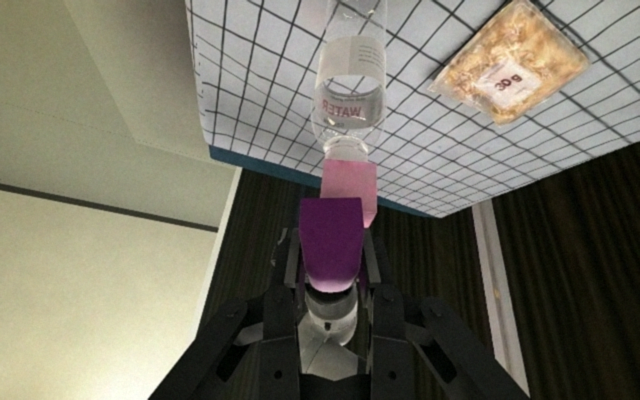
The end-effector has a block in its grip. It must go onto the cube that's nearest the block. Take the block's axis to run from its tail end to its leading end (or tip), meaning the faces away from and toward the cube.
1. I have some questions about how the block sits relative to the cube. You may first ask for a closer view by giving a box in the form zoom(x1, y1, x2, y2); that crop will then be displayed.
zoom(270, 160, 420, 310)
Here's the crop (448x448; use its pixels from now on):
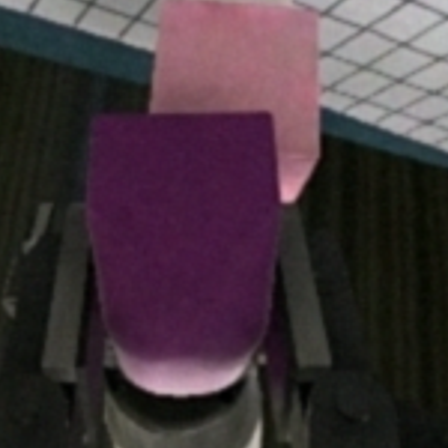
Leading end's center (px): (182, 185)
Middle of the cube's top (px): (224, 182)
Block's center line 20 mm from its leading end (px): (184, 282)
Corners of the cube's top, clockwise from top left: (143, 143), (320, 160), (290, 214), (147, 199)
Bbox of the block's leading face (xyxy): [90, 109, 277, 237]
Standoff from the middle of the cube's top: 4 mm
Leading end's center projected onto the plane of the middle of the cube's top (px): (184, 166)

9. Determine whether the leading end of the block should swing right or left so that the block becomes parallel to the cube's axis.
Right

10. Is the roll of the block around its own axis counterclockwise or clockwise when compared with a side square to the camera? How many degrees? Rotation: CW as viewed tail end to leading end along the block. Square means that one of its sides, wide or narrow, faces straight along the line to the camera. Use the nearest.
1° clockwise

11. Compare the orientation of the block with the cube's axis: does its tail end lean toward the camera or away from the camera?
Toward

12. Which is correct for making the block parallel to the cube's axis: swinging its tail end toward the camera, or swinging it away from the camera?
Away

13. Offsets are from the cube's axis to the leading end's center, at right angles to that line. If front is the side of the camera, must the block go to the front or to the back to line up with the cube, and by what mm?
To the back, 8 mm.

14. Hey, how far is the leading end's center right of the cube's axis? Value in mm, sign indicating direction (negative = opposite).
-9

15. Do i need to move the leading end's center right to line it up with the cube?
Yes

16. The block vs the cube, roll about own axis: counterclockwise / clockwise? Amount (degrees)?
1° counterclockwise
